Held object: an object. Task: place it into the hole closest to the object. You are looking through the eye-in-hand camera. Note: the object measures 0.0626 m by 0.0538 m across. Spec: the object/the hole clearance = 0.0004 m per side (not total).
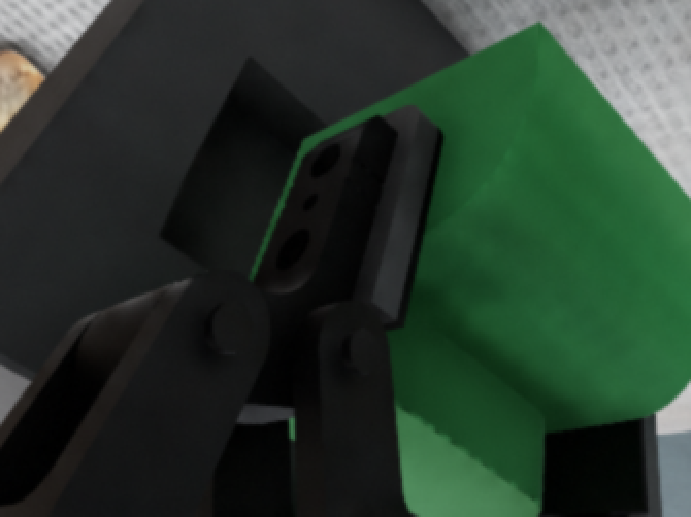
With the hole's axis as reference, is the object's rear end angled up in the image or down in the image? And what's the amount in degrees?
1° up
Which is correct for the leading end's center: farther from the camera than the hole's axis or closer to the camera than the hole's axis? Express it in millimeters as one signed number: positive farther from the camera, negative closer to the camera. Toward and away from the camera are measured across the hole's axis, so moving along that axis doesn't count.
-12
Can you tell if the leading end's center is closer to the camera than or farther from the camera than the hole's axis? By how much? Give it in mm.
12 mm closer
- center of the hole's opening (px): x=302, y=209
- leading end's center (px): x=366, y=325
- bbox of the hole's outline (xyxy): [154, 55, 402, 378]
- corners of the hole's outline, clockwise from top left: x=249, y=55, x=402, y=193, x=360, y=378, x=154, y=233
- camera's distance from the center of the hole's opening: 18.5 cm
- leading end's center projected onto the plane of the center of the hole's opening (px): x=298, y=343
